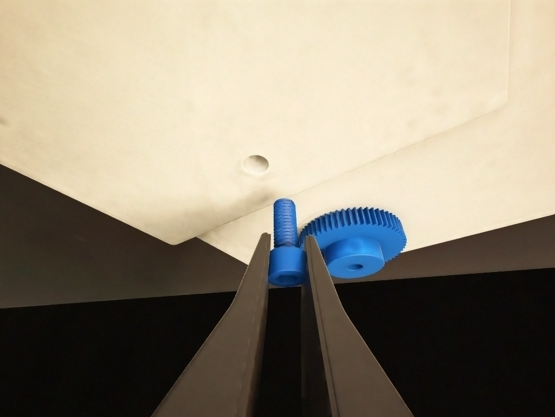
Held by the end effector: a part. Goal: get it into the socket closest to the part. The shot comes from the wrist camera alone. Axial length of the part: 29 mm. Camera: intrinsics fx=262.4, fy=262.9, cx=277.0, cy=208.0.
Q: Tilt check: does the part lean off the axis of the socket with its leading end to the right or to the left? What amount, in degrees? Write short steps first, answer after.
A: Leading end at (284, 205)
20 mm back along its center line: (286, 254)
If it were straight, that would be at (285, 254)
The difference has a component of 0.5 px to the right
At about 3.1 px/mm, that's 0.5 / 3.1 = 0.2 mm
Its tail end leans asin(0.2 / 20) = 1° that way, so its leading end points to the left
=> Left, 1°
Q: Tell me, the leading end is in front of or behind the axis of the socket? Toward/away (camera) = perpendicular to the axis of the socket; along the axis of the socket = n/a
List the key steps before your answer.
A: Leading end at (284, 205), socket at (256, 164)
Gap along the axis ≈ 10.8 mm
Pushed straight in, it lands at (283, 183)
Its miss has a component of 17.9 px away from the viewer
Scale that way ≈ 1.85 px/mm
Offset = 17.9 / 1.85 = 9.7 mm
=> Behind
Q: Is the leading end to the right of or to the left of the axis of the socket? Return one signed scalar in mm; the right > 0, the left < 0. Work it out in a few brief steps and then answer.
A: Leading end at (284, 205), socket at (256, 164)
Gap along the axis ≈ 10.8 mm
Pushed straight in, it lands at (283, 183)
Its miss has a component of 27.7 px to the right
Scale that way ≈ 2.66 px/mm
Offset = 27.7 / 2.66 = 10.4 mm
=> +10.4
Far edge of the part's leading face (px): (283, 211)
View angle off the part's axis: 52°
